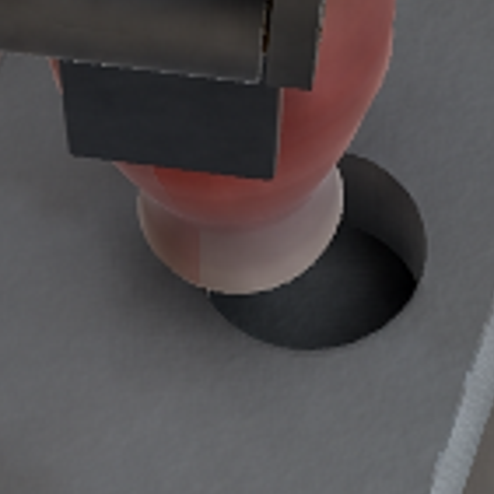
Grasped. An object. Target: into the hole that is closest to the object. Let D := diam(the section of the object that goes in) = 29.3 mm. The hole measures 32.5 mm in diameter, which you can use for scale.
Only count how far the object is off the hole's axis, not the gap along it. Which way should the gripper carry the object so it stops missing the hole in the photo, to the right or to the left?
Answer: It should carry it to the right.
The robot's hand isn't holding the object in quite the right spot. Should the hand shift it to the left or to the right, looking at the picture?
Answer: It should shift it to the right.
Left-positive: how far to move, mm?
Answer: -9.1 mm
